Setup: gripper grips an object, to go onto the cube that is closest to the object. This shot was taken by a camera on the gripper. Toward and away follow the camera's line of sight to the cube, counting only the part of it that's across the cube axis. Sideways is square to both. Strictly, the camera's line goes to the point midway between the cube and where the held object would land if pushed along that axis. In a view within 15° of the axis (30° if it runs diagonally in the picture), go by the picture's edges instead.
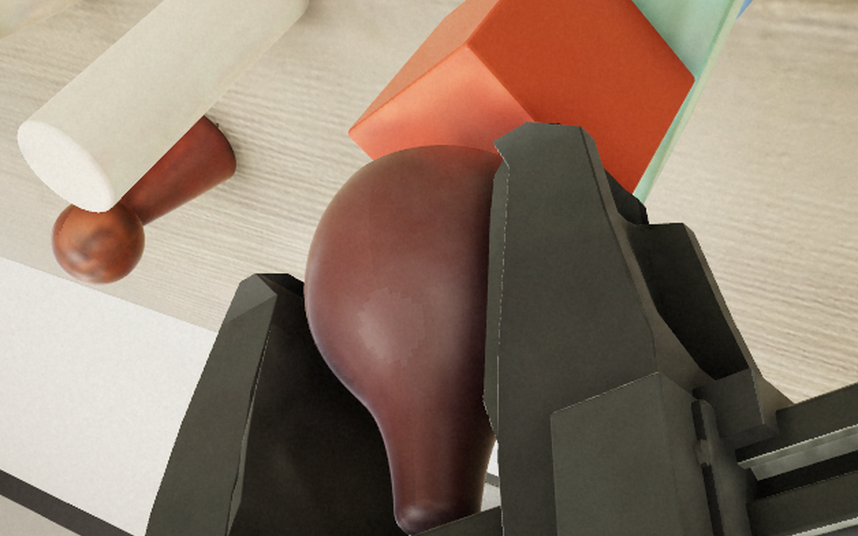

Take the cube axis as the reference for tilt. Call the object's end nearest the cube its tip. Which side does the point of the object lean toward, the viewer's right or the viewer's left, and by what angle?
The viewer's left, 24.8°
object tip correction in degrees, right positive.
24.8
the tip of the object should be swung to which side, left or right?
right
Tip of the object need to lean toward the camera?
Yes
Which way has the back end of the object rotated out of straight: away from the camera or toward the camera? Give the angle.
Toward the camera, 10.7°
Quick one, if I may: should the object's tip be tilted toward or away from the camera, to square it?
Toward
